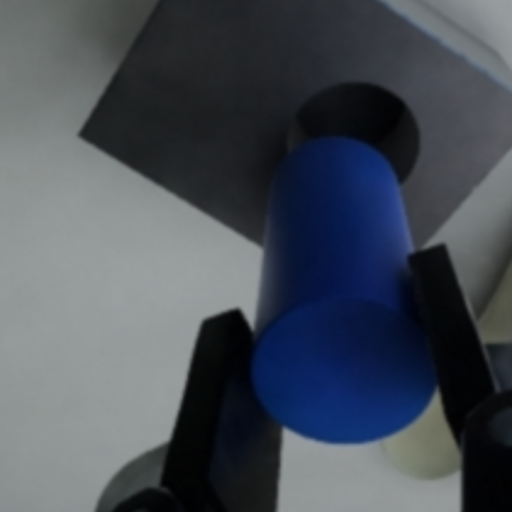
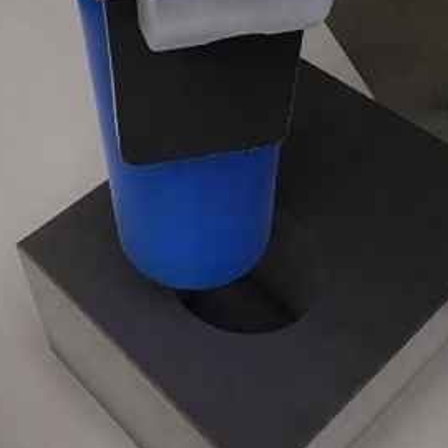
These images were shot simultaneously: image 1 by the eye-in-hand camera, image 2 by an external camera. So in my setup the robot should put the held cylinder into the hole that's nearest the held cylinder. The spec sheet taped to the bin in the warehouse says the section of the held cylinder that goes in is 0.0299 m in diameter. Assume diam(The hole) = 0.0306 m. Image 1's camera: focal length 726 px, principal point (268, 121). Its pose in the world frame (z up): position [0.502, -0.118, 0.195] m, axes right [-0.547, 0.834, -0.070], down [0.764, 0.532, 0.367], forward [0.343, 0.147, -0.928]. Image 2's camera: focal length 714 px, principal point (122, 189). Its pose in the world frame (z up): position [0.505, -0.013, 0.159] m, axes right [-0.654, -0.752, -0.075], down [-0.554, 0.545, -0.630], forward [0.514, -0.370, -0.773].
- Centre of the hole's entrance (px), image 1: (353, 145)
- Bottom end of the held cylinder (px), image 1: (334, 194)
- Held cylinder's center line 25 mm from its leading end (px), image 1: (336, 254)
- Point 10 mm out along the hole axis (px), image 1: (355, 163)
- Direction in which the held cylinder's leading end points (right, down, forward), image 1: [0.06, -0.39, 0.92]
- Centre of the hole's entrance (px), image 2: (244, 263)
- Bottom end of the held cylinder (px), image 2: (193, 225)
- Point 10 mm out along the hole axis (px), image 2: (247, 233)
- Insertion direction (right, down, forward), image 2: [0.07, 0.63, 0.77]
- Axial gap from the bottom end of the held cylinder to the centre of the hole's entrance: 3.6 mm
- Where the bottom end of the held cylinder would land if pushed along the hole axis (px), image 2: (193, 236)
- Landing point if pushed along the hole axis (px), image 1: (333, 187)
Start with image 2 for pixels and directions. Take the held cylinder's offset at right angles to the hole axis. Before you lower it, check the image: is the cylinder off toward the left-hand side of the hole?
Yes
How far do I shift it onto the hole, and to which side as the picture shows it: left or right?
10.3 mm to the right
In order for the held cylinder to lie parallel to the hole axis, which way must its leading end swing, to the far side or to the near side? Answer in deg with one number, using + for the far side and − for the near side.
0
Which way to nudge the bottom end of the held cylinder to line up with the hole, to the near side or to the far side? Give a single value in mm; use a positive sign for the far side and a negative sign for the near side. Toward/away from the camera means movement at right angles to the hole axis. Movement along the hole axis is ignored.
-5.7
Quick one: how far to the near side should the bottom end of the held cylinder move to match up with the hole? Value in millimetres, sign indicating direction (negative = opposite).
5.7
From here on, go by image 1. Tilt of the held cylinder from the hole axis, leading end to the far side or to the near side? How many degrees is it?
1 deg to the near side
